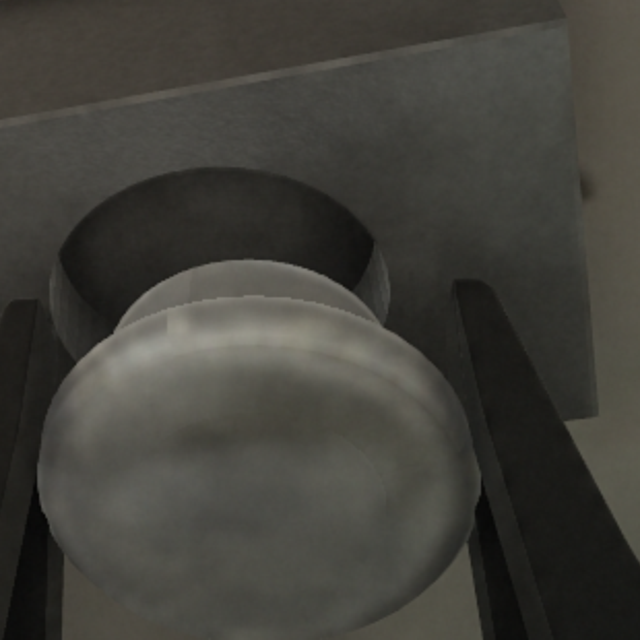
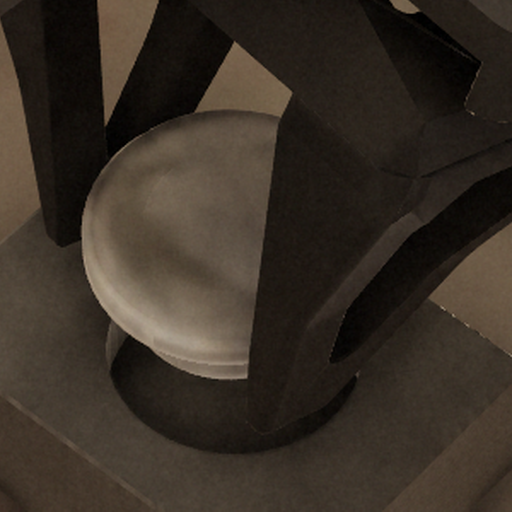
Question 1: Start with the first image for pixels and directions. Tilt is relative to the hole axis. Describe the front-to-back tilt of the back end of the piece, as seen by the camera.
Leaning toward the camera

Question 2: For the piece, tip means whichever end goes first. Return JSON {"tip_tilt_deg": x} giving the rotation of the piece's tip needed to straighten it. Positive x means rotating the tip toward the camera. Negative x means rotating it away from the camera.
{"tip_tilt_deg": 4}

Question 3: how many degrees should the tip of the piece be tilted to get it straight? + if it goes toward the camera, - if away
+4°

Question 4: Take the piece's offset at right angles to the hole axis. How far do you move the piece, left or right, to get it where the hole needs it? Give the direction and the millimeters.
3 mm left

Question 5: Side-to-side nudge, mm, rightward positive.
-3 mm

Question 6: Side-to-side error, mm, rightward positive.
3 mm

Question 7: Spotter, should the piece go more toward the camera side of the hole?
Yes
